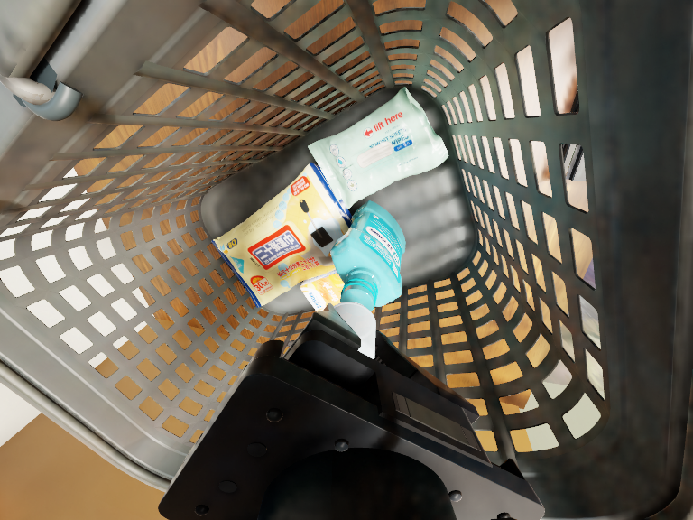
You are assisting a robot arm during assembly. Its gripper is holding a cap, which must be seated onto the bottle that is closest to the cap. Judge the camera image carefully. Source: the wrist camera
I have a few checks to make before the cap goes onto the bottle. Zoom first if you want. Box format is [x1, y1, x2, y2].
[300, 250, 410, 360]
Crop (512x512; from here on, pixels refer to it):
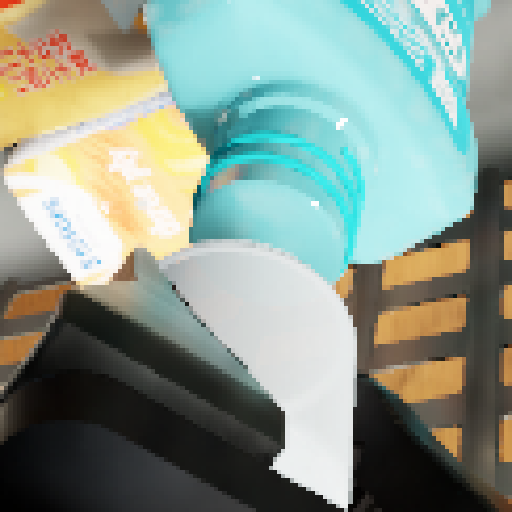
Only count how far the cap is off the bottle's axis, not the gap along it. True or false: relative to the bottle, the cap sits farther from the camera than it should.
False
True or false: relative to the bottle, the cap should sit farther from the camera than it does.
True
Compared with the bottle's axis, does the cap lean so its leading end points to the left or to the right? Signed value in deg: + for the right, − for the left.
-8
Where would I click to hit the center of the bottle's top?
(264, 249)
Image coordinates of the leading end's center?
(236, 320)
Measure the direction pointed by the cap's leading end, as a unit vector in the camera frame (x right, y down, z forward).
[0.10, -0.49, 0.86]
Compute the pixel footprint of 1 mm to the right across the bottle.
6.1
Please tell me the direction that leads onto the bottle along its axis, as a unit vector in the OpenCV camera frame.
[0.23, -0.48, 0.85]
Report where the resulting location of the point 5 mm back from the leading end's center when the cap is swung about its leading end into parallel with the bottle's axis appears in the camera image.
(228, 344)
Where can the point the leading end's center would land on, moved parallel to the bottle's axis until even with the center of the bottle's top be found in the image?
(268, 222)
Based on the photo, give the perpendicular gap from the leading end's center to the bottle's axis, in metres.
0.0057 m
